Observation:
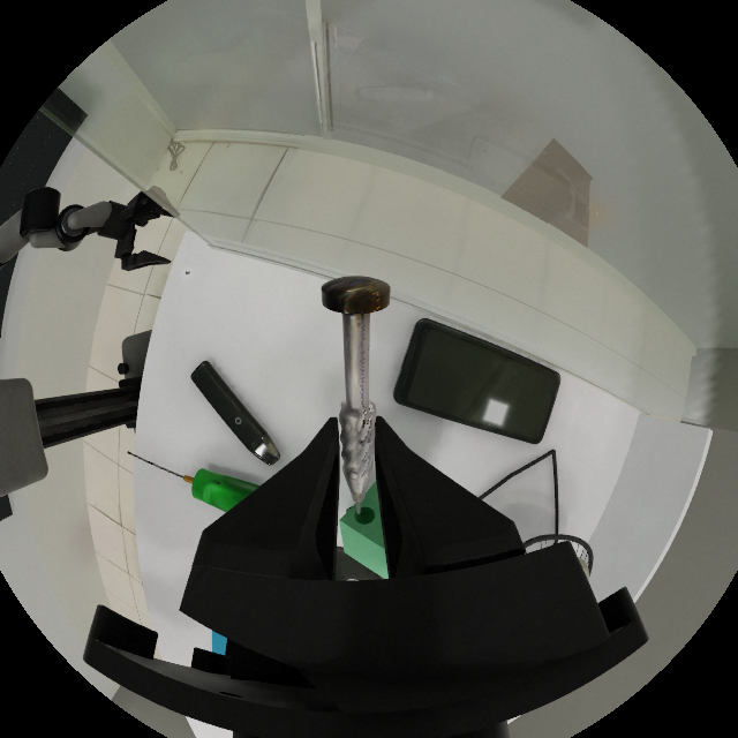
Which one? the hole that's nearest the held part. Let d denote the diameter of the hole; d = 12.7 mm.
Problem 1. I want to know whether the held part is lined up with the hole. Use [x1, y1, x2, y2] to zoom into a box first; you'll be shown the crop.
[300, 450, 420, 570]
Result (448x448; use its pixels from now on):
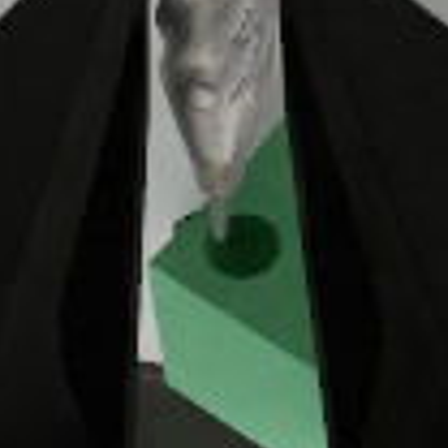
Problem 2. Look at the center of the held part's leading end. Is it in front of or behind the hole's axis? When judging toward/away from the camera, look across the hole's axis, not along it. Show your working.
Leading end at [219, 233], hole at [242, 245]
Gap along the axis ≈ 12.1 mm
Pushed straight in, it lands at [221, 270]
Its miss has a component of 24.2 px toward the viewer
Scale that way ≈ 5.2 px/mm
Offset = 24.2 / 5.2 = 4.7 mm
Answer: In front
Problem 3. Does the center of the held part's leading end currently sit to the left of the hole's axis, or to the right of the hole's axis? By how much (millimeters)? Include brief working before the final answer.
Leading end at [219, 233], hole at [242, 245]
Gap along the axis ≈ 12.1 mm
Pushed straight in, it lands at [221, 270]
Its miss has a component of 21.5 px to the left
Scale that way ≈ 6.21 px/mm
Offset = 21.5 / 6.21 = 3.5 mm
Answer: 3.5 mm left
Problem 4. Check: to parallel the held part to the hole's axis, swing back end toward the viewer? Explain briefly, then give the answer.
If it were straight, the held part would be seen about 30° from end-on
It's seen about 26° from end-on
Its back end leans 30 - 26 = 4° toward the viewer, so its leading end points away from the viewer
Answer: No
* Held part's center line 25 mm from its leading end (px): [217, 153]
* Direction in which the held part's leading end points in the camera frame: [-0.02, 0.82, 0.58]
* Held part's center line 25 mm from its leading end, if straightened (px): [215, 143]
